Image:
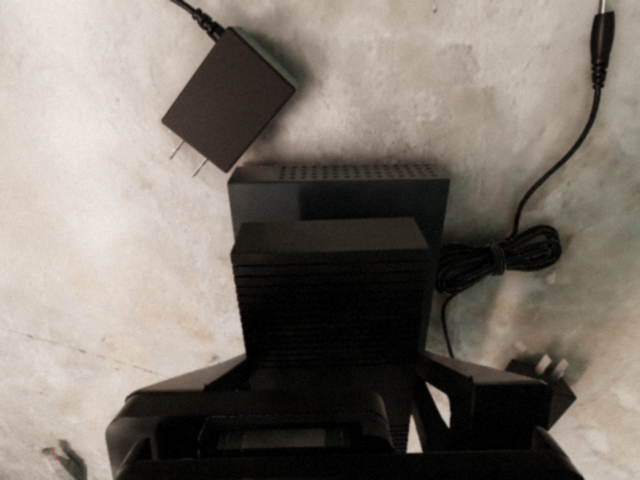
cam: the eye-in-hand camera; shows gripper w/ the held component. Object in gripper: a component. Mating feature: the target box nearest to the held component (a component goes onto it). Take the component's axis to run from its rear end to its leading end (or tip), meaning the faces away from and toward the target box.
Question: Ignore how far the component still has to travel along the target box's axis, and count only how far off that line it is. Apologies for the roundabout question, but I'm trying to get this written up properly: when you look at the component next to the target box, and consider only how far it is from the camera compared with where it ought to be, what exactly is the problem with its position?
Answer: It's too close to the camera
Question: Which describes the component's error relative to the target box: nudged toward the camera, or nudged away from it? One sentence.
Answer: It's nudged toward the camera.
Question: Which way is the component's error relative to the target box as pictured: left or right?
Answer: Left
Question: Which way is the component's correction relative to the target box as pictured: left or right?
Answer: Right
